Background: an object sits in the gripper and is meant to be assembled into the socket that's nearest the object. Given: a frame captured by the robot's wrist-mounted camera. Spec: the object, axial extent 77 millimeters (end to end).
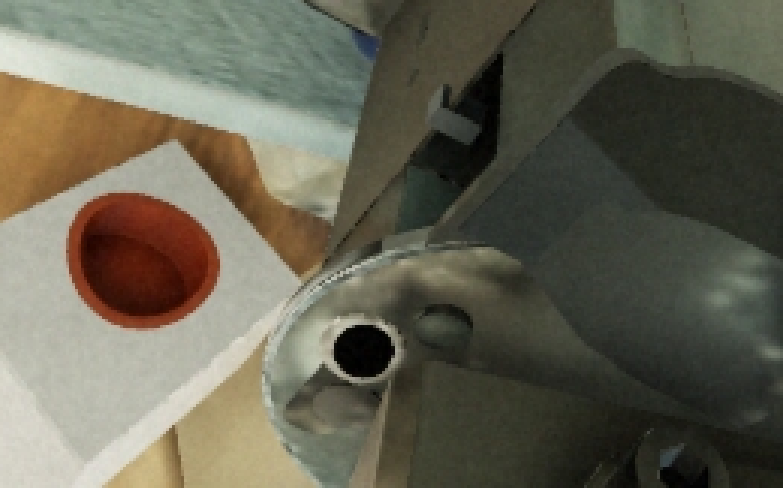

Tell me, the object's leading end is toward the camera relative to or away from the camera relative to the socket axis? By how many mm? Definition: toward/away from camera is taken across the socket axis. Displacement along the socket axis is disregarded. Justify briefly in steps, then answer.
Leading end at (374, 60), socket at (145, 256)
Gap along the axis ≈ 77.5 mm
Pushed straight in, it lands at (189, 311)
Its miss has a component of 19.4 px toward the camera
Scale that way ≈ 3.98 px/mm
Offset = 19.4 / 3.98 = 4.9 mm
Final answer: toward, 4.9 mm
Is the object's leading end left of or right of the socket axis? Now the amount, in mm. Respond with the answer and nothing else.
right, 14.6 mm
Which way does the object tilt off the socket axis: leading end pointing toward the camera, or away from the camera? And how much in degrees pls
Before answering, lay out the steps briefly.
If it were straight, the object would be seen about 57° from end-on
It's seen about 64° from end-on
Its rear end leans 64 - 57 = 7° away from the camera, so its leading end points toward the camera
Final answer: toward, 7°
